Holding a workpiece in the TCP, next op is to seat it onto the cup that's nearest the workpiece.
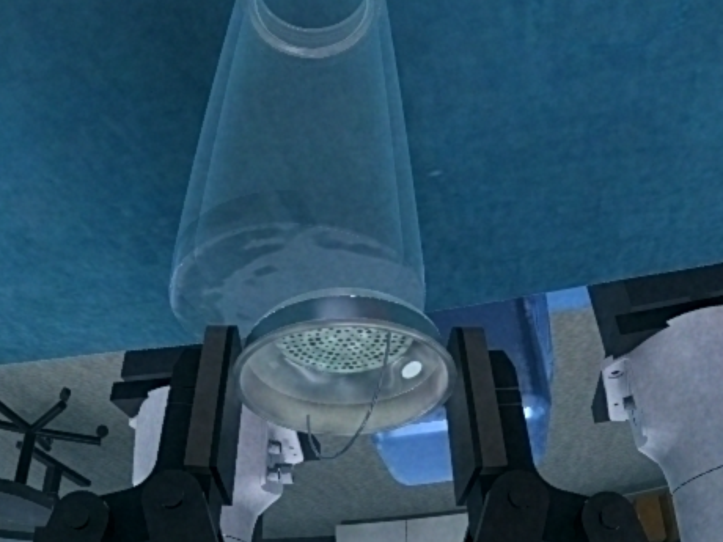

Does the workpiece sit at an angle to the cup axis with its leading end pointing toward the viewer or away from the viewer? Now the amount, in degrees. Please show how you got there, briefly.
Leading end at (343, 334)
30 mm back along its center line: (344, 447)
If it were straight, that would be at (345, 450)
The difference has a component of 2.6 px toward the viewer
At about 1.67 px/mm, that's 2.6 / 1.67 = 1.6 mm
Its tail end leans asin(1.6 / 30) = 3° that way, so its leading end points away from the viewer
=> Away, 3 deg
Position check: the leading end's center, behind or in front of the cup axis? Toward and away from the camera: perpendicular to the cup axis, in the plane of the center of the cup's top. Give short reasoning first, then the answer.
Leading end at (343, 334), cup at (296, 309)
Gap along the axis ≈ 9.6 mm
Pushed straight on, it lands at (343, 301)
Its miss has a component of 8.7 px toward the viewer
Scale that way ≈ 2.24 px/mm
Offset = 8.7 / 2.24 = 3.9 mm
=> In front
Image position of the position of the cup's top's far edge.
(298, 371)
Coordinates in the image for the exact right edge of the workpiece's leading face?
(424, 335)
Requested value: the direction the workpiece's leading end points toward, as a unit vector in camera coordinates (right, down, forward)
[0.00, -0.75, 0.67]
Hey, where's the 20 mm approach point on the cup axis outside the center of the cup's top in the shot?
(293, 378)
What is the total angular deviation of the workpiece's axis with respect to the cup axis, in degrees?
3 deg
